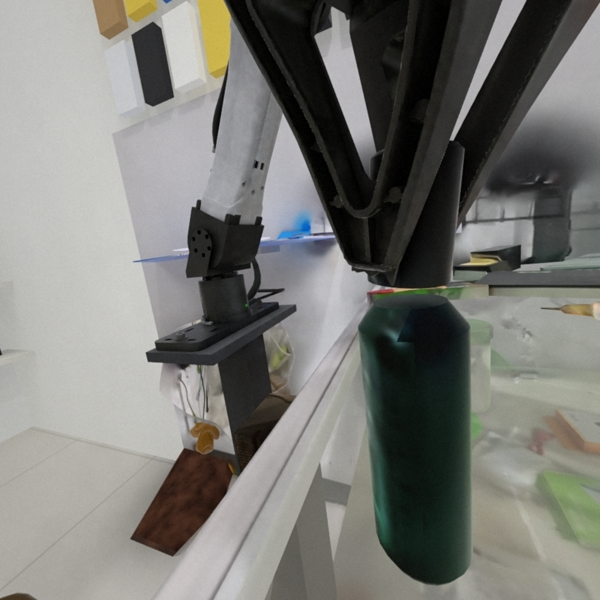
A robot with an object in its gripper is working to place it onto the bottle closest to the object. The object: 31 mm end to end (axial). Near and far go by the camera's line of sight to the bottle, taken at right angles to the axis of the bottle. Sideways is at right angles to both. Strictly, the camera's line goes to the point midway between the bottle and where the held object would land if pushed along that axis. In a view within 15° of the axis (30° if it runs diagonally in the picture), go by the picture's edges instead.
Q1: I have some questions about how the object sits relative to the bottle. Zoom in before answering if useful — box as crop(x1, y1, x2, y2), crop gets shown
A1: crop(350, 220, 510, 380)
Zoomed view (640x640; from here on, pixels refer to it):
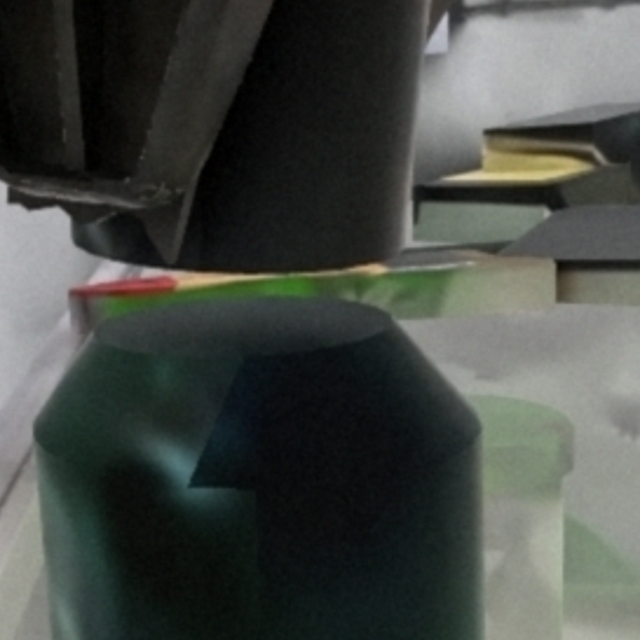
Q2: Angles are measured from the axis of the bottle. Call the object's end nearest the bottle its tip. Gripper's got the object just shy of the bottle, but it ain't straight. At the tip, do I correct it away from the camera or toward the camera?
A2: Toward
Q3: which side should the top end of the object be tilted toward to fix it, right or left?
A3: left
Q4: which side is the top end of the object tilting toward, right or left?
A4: right
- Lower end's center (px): (229, 238)
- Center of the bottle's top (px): (236, 322)
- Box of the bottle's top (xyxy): [82, 293, 404, 359]
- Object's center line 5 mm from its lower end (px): (233, 164)
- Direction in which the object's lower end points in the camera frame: [0.05, 0.96, 0.28]
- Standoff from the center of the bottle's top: 5.8 mm
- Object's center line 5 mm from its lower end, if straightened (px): (225, 164)
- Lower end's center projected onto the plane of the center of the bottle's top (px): (233, 320)
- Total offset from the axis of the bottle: 0.7 mm
